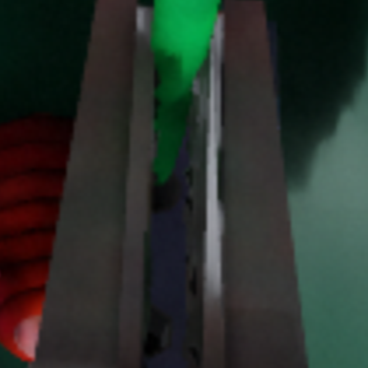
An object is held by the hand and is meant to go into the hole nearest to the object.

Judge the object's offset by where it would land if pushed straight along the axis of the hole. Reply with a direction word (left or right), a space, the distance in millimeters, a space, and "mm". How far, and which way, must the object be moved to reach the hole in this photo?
right 2 mm
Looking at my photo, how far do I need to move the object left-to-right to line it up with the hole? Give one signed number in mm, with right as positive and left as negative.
+2 mm
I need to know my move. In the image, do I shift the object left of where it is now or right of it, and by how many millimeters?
Right of it, 2 mm
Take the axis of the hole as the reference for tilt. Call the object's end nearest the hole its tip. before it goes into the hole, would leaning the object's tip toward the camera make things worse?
no
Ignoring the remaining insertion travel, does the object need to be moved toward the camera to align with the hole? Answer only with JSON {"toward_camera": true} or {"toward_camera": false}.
{"toward_camera": false}
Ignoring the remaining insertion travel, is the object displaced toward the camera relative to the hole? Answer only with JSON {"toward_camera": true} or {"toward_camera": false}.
{"toward_camera": true}
